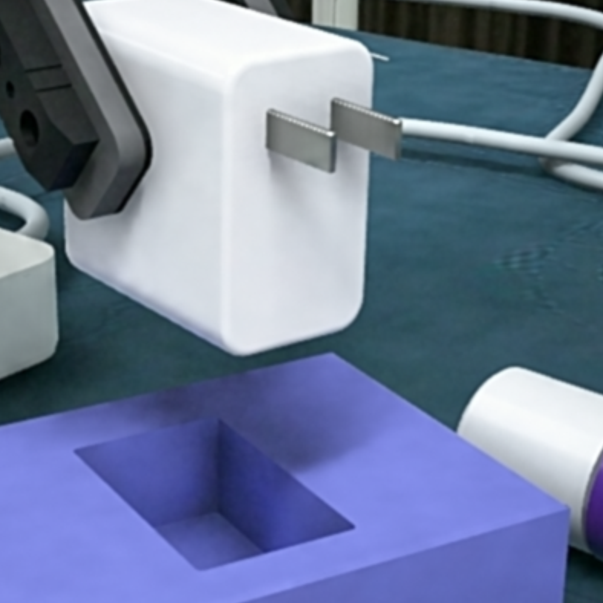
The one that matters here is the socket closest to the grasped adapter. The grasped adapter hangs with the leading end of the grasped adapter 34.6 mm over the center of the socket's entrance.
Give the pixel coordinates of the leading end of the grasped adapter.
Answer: x=208, y=299

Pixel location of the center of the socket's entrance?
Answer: x=208, y=487

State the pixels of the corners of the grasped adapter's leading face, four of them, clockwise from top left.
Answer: x=72, y=272, x=189, y=246, x=356, y=328, x=231, y=362

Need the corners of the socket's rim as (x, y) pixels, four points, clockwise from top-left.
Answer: x=71, y=449, x=215, y=416, x=358, y=528, x=198, y=572

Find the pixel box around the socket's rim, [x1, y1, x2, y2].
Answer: [71, 416, 358, 572]

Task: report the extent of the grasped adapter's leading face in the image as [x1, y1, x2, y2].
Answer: [72, 246, 356, 362]

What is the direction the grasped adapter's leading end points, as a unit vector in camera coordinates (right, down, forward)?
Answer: [-0.01, 0.92, 0.40]

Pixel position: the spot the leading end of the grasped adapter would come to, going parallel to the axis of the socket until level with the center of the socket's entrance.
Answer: x=210, y=474

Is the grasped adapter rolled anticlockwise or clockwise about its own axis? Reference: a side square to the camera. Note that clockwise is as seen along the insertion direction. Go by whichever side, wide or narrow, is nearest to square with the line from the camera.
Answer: anticlockwise

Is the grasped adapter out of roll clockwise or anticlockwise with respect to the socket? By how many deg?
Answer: 7° anticlockwise

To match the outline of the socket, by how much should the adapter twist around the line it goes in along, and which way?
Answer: Clockwise, 7°.

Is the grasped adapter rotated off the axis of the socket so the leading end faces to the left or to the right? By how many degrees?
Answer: 1° left

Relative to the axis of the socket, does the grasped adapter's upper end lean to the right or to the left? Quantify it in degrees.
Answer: 1° right

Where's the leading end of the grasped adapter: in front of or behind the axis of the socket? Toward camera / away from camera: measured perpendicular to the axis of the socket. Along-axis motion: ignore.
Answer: behind

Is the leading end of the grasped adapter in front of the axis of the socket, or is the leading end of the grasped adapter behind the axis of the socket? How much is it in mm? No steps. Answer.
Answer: 5.2 mm behind

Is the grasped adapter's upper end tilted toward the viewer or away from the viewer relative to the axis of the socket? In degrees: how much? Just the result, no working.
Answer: 0°
